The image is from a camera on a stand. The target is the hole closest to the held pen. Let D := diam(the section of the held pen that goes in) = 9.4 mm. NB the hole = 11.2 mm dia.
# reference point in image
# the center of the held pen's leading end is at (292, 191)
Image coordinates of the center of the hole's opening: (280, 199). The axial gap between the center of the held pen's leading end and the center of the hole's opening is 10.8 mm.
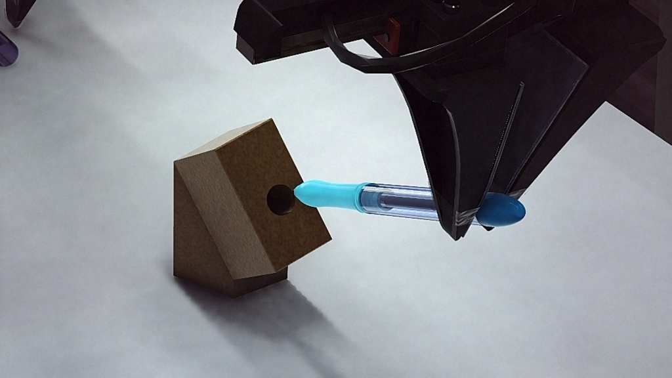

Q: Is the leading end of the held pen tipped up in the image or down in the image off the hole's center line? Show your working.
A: Leading end at (292, 191)
50 mm back along its center line: (363, 197)
If it were straight, that would be at (358, 175)
The difference has a component of 22.8 px down in the image
At about 3.0 px/mm, that's 22.8 / 3.0 = 7.6 mm
Its tail end leans asin(7.6 / 50) = 9° that way, so its leading end points up in the image
Final answer: up
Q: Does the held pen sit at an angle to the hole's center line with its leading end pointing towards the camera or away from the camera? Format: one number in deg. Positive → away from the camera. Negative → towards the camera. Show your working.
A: Leading end at (292, 191)
50 mm back along its center line: (363, 197)
If it were straight, that would be at (358, 175)
The difference has a component of 1.4 px away from the camera
At about 2.63 px/mm, that's 1.4 / 2.63 = 0.5 mm
Its tail end leans asin(0.5 / 50) = 1° that way, so its leading end points towards the camera
Final answer: -1
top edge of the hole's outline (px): (277, 184)
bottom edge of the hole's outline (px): (284, 215)
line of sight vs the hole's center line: 27°
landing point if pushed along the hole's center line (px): (278, 194)
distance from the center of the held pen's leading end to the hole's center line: 2.2 mm
